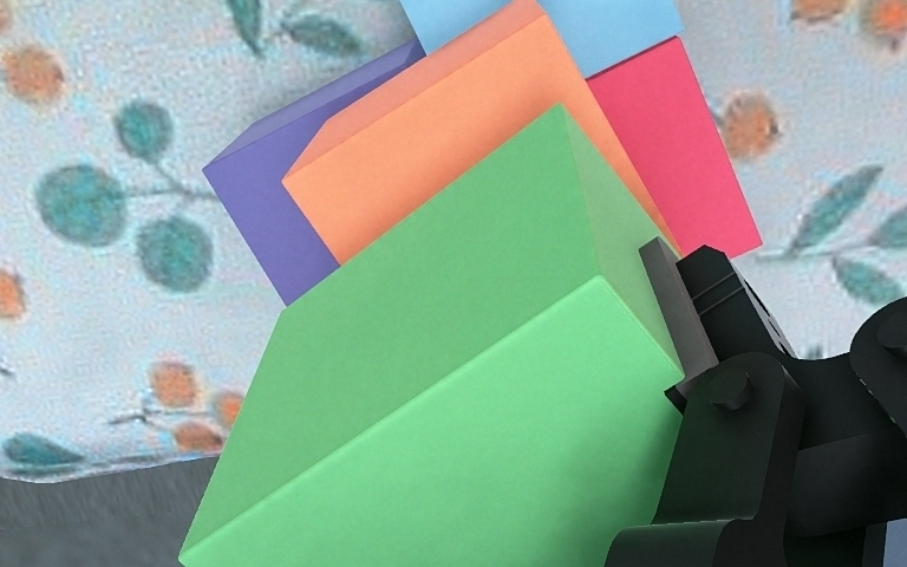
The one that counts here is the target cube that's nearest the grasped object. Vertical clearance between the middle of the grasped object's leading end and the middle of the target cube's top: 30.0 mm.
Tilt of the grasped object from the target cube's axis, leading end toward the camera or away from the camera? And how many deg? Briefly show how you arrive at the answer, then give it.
If it were straight, the grasped object would be seen about 25° from end-on
It's seen about 31° from end-on
Its tail end leans 31 - 25 = 6° away from the camera, so its leading end points toward the camera
So: toward, 6°

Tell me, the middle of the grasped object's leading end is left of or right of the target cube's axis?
right

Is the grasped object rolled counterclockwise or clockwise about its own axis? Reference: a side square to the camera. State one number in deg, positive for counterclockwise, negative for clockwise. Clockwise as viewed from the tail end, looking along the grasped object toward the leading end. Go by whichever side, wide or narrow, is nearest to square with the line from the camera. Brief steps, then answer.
Across its leading end, its midline runs from (390, 422) to (666, 238)
Square to the camera, that would run from (350, 344) to (695, 326)
So it's rolled about 34° counterclockwise
So: 34

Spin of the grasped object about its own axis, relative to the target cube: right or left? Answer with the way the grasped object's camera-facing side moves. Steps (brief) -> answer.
Across its leading end, its midline runs from (390, 422) to (666, 238)
Matched to the target cube, that would run from (378, 408) to (677, 255)
So it's rolled about 7° left
So: left

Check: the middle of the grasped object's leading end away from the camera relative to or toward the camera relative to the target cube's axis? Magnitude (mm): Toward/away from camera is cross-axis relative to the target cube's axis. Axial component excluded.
away, 13.8 mm

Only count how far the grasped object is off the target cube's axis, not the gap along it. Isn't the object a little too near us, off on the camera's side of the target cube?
No

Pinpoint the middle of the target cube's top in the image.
(490, 228)

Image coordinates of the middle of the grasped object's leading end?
(520, 335)

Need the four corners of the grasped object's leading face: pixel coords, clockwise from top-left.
(279, 311), (559, 100), (760, 359), (490, 520)

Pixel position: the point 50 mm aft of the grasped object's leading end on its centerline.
(529, 496)

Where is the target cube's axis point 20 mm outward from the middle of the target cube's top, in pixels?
(492, 258)

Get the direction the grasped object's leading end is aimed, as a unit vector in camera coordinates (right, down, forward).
[0.04, -0.46, 0.89]

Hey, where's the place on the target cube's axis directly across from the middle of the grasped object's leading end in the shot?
(493, 275)

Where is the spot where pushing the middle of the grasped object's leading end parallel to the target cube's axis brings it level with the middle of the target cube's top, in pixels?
(514, 282)
